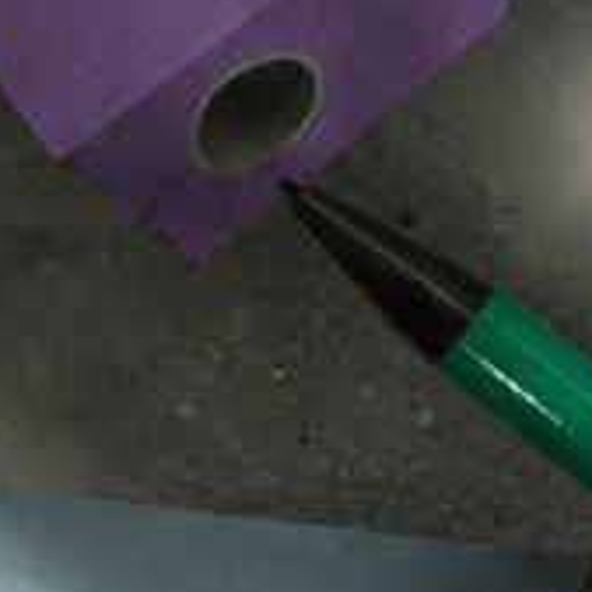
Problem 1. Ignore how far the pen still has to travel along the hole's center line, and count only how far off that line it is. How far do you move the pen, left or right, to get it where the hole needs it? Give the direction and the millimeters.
2.9 mm right

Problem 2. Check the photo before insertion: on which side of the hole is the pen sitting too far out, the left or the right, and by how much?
The left, 2.9 mm

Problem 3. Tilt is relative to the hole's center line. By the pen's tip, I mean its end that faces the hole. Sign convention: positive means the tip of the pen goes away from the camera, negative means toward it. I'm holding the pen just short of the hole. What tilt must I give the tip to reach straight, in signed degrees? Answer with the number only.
17

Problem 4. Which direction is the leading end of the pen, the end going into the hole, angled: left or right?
left

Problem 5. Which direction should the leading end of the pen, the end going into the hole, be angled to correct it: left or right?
right
